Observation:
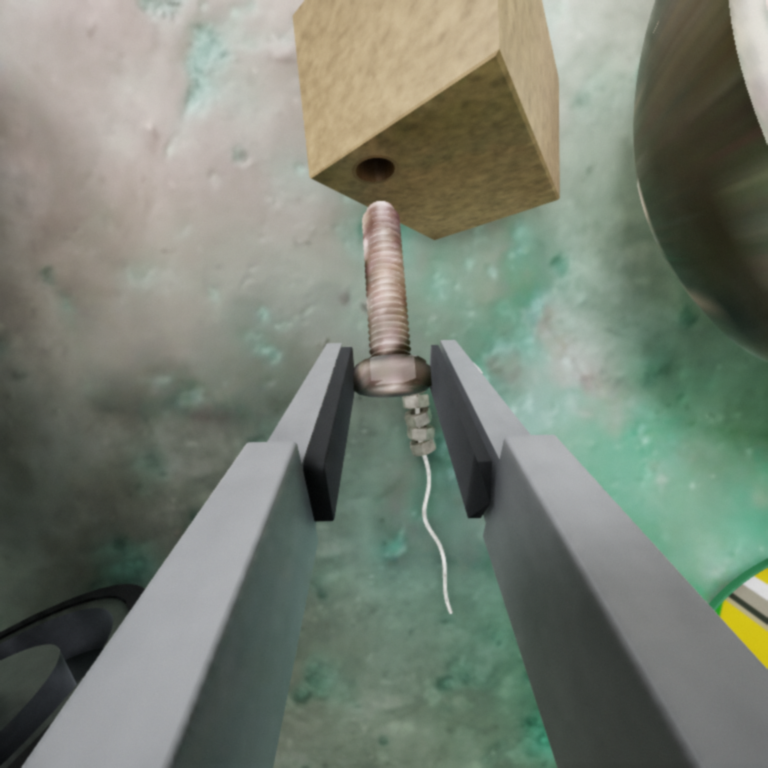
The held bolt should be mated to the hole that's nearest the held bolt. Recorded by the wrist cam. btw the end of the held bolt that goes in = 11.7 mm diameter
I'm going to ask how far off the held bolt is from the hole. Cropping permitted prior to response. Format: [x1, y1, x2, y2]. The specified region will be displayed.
[180, 90, 470, 380]
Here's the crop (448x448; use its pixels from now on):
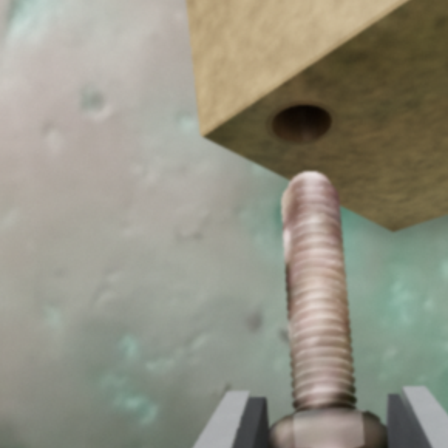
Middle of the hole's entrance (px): (301, 124)
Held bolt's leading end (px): (309, 189)
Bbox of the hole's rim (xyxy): [271, 104, 331, 141]
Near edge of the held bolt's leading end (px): (308, 169)
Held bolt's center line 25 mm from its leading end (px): (317, 300)
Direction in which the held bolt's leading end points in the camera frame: [-0.06, -0.97, 0.22]
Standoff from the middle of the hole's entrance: 14.3 mm
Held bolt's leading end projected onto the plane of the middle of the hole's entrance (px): (303, 113)
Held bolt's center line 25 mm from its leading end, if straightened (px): (319, 316)
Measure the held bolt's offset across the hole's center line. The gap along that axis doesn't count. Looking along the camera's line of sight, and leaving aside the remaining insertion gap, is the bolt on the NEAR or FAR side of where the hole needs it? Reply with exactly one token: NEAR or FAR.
NEAR
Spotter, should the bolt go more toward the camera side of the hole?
No
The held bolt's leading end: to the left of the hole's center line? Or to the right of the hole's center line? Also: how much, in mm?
0.5 mm right
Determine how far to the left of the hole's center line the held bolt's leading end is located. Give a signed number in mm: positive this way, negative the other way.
-0.5
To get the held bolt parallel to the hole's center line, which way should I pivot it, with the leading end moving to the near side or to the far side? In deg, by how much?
20 degrees to the near side
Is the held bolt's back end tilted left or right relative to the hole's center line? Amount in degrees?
0 degrees
